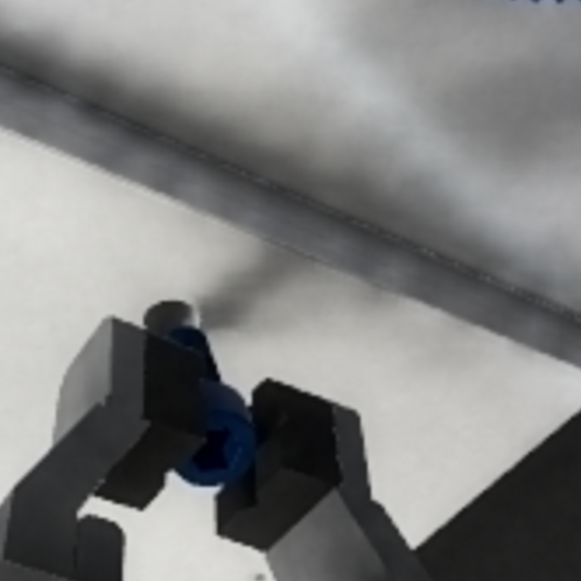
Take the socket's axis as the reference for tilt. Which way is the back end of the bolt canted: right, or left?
It's canted right.

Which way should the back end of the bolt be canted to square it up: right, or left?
It should be canted left.

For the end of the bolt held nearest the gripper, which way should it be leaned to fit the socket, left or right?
left

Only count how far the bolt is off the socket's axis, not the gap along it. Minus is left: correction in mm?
-2 mm

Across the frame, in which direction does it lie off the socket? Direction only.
right

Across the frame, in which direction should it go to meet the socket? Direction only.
left

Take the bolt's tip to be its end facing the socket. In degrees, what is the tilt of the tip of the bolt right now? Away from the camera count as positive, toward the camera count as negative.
+18°
